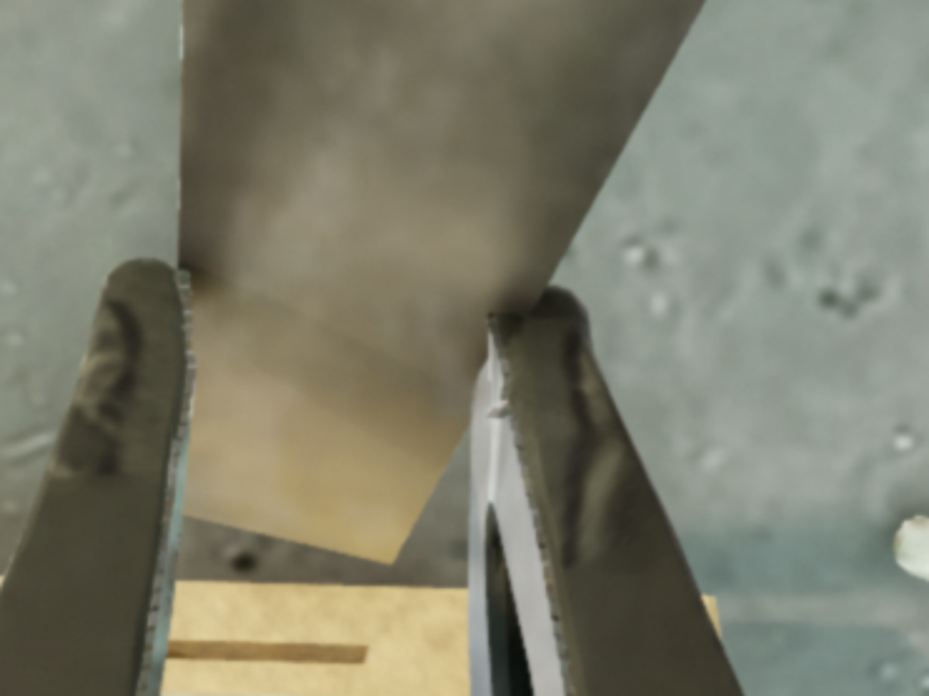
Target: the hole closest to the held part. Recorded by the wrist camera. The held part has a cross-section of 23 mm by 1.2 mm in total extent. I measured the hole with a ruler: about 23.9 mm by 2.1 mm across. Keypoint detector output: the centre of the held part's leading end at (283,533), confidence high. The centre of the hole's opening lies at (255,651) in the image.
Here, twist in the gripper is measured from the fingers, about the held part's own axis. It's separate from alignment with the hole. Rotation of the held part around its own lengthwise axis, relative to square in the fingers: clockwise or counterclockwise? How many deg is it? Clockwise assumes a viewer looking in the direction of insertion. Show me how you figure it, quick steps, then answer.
Across its leading end, its midline runs from (174,507) to (393,559)
Square in the fingers, that would run from (171,525) to (395,541)
So it's rolled about 9° clockwise
=> 9 degrees clockwise

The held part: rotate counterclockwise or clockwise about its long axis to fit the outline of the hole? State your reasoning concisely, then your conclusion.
Across its leading end, its midline runs from (174,507) to (393,559)
Matched to the hole, that would run from (171,529) to (395,536)
So it's rolled about 12° clockwise
=> counterclockwise

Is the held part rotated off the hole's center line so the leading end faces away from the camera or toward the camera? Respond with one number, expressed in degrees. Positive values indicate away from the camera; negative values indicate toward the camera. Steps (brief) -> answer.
If it were straight, the held part would be seen about 23° from end-on
It's seen about 13° from end-on
Its tail end leans 23 - 13 = 10° toward the camera, so its leading end points away from the camera
=> 10

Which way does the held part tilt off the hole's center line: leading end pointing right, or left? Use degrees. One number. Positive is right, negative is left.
-2

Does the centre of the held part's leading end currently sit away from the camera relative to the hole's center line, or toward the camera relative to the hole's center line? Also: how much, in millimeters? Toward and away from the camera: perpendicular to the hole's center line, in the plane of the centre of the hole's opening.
9.5 mm away

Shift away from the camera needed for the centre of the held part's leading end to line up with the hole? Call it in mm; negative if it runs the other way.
-9.5

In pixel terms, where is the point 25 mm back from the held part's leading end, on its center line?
(299,473)

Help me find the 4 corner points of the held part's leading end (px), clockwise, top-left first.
(175,501), (394,553), (391,565), (173,512)

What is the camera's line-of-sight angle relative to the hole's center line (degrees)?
19

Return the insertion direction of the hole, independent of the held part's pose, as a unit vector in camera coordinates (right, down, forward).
[-0.03, 0.57, 0.82]

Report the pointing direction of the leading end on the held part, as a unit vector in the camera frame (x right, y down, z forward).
[-0.03, 0.41, 0.91]

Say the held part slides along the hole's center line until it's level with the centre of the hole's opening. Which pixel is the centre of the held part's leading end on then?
(278,567)
